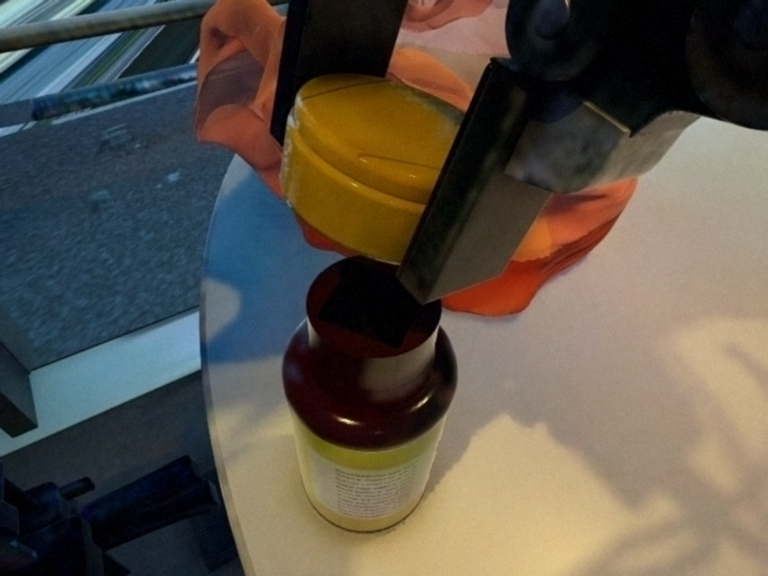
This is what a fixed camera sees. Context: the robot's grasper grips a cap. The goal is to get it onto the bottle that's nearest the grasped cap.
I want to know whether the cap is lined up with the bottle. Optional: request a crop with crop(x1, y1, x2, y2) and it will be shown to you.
crop(180, 80, 530, 430)
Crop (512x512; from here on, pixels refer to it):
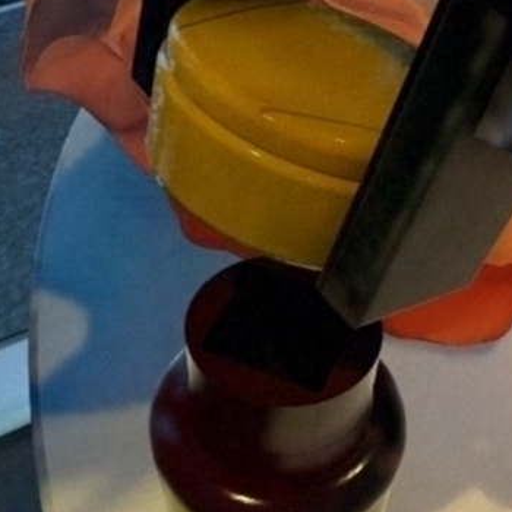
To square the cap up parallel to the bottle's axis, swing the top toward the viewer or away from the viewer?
Toward
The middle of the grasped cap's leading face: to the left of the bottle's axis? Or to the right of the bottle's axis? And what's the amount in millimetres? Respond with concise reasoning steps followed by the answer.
Leading end at (295, 172), bottle at (284, 323)
Gap along the axis ≈ 30.7 mm
Pushed straight on, it lands at (286, 320)
Its miss has a component of 1.5 px to the right
Scale that way ≈ 6.04 px/mm
Offset = 1.5 / 6.04 = 0.2 mm
Final answer: Right, 0.2 mm
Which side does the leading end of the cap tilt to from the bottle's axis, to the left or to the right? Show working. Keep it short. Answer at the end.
Leading end at (295, 172)
10 mm back along its center line: (318, 106)
If it were straight, that would be at (298, 107)
The difference has a component of 20.1 px to the right
At about 8.02 px/mm, that's 20.1 / 8.02 = 2.5 mm
Its top leans asin(2.5 / 10) = 14° that way, so its leading end points to the left
Final answer: Left
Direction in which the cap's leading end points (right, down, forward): [-0.30, 0.71, 0.63]
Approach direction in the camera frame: [-0.05, 0.67, 0.74]
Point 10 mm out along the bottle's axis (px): (287, 282)
